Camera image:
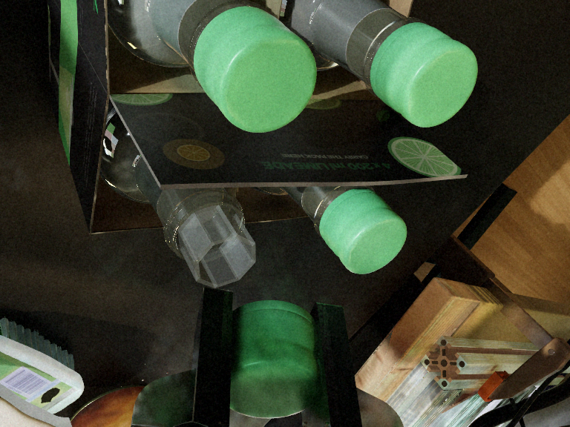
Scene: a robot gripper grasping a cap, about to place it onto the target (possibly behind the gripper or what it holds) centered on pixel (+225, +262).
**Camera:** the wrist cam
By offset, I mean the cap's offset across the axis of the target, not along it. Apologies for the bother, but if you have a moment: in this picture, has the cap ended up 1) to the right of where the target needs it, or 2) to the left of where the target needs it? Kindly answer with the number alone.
1
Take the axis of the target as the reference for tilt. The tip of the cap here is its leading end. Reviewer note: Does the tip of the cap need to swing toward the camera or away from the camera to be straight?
The tip needs to swing 8.0° toward the camera.
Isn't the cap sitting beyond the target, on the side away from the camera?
Yes
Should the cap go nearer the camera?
Yes
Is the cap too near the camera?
No
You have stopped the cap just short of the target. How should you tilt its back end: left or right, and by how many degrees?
Right, 23.1°
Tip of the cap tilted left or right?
Right
